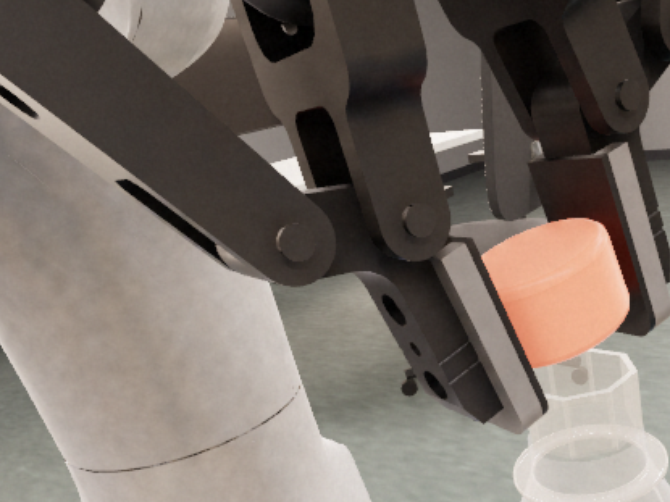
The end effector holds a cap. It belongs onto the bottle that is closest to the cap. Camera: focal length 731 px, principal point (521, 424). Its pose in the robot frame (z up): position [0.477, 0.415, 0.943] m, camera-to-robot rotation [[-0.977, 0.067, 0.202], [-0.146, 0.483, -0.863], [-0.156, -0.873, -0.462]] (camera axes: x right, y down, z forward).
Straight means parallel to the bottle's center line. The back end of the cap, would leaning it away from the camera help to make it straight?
Yes
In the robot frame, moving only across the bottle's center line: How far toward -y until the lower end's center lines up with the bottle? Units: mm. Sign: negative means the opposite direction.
-3
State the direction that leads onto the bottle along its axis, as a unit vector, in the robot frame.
[0.00, 0.00, -1.00]
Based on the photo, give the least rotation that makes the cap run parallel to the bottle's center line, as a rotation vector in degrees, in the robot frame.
[7, -12, 0]
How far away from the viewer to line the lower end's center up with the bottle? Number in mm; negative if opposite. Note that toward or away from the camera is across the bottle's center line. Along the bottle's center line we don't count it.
-3
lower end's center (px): (560, 328)
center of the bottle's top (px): (576, 372)
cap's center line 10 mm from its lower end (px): (542, 284)
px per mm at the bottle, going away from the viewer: 2.1
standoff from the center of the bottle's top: 9 mm
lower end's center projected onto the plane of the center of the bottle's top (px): (565, 368)
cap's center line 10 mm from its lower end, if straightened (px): (553, 279)
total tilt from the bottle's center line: 14°
